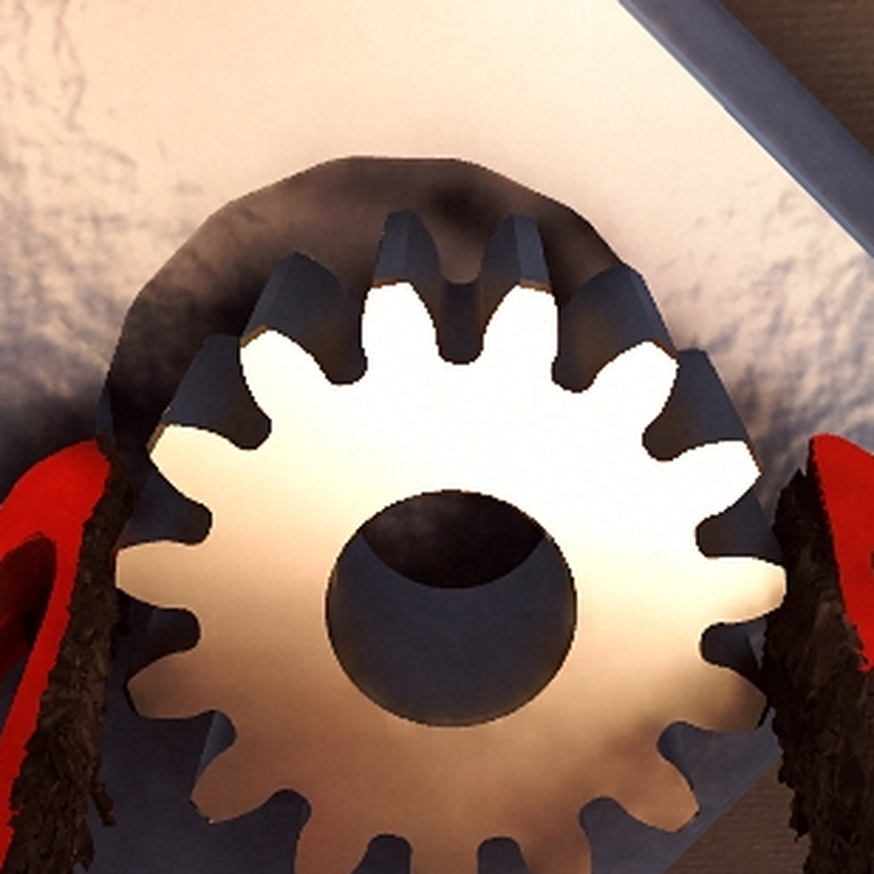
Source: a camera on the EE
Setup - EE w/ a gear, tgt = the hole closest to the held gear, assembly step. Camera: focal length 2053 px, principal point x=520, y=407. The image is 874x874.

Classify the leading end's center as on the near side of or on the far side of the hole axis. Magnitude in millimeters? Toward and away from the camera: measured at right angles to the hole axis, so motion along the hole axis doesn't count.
Far side, 3.1 mm

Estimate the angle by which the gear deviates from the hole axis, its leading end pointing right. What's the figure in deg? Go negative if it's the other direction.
4.7

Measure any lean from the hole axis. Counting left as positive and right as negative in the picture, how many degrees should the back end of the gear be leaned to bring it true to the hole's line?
-4.7°

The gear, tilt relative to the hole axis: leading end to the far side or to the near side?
Far side

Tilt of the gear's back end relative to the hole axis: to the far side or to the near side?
Near side

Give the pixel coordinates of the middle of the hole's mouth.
x=396, y=447

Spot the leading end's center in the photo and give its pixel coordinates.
x=453, y=491

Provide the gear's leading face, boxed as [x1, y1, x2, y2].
[167, 210, 737, 757]

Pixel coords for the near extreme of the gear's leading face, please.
x=389, y=212

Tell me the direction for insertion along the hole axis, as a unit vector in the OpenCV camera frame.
[-0.12, -0.27, 0.96]

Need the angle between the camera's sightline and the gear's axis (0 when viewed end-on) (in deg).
16.9°

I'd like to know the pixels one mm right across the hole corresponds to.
13.3

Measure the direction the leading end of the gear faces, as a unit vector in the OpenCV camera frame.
[-0.03, -0.25, 0.97]

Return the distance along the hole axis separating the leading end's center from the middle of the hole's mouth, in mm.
4.0 mm

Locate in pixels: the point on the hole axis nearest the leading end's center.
x=399, y=463

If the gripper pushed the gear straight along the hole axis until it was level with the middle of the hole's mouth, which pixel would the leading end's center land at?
x=448, y=474
